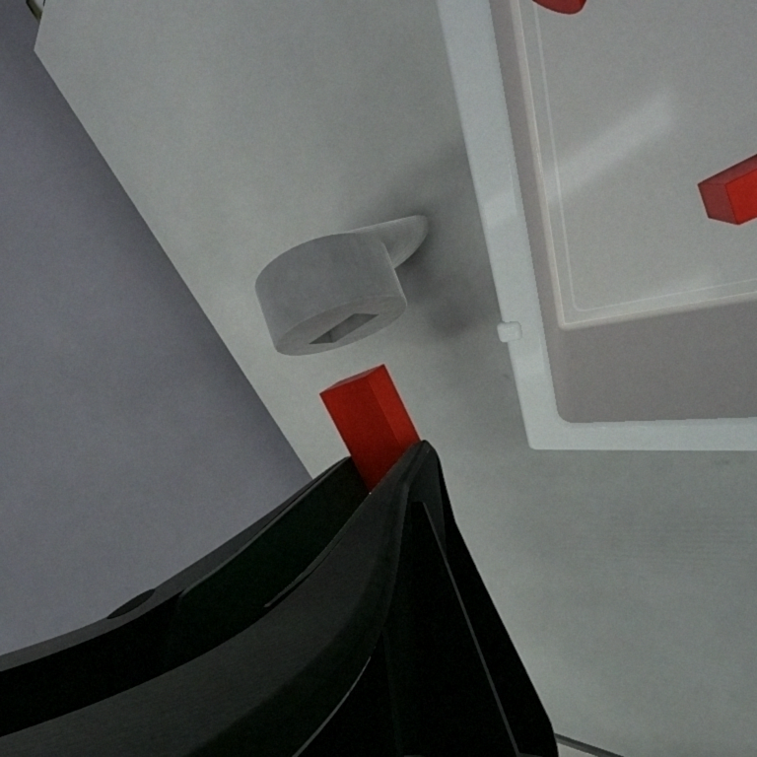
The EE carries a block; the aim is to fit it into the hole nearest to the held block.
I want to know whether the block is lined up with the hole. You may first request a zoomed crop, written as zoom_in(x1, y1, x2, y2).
zoom_in(220, 240, 490, 510)
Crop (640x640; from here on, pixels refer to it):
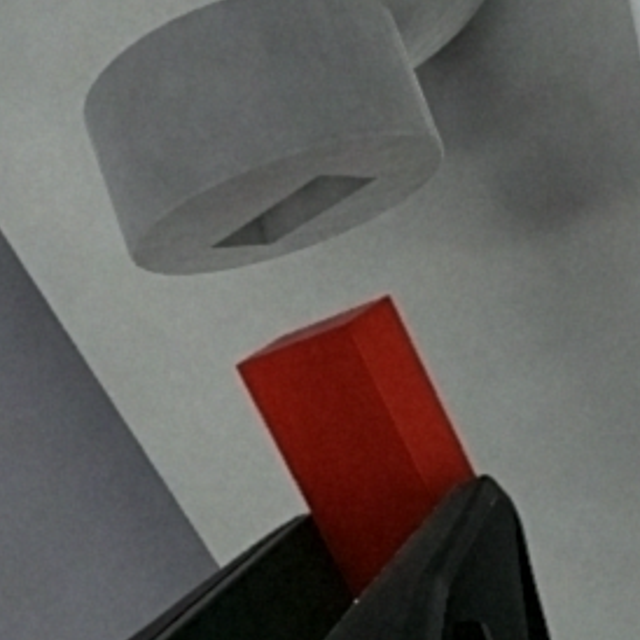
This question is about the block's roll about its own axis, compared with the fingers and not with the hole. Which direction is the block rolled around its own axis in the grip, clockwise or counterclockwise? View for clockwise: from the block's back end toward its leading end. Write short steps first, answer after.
Across its leading end, its midline runs from (258, 350) to (369, 307)
Square in the fingers, that would run from (251, 354) to (375, 303)
So it's rolled about 10° counterclockwise
Answer: Counterclockwise
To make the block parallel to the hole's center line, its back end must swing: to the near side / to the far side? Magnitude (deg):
Near side, 14°
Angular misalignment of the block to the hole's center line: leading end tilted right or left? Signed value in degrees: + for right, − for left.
-6
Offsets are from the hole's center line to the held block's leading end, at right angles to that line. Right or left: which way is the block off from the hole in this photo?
It's off to the left.
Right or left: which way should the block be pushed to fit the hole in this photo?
It should be pushed to the right.
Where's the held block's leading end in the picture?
(310, 330)
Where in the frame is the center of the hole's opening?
(292, 213)
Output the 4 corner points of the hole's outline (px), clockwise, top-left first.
(208, 248), (319, 175), (379, 177), (271, 244)
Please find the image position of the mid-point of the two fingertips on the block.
(376, 498)
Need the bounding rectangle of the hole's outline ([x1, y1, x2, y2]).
[208, 175, 379, 248]
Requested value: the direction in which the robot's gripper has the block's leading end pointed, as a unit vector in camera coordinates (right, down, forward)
[-0.43, -0.89, -0.14]
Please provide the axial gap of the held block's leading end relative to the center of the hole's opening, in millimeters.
18.6 mm
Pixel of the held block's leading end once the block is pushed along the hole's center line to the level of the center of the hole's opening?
(271, 221)
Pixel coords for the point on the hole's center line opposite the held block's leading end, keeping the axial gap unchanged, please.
(332, 321)
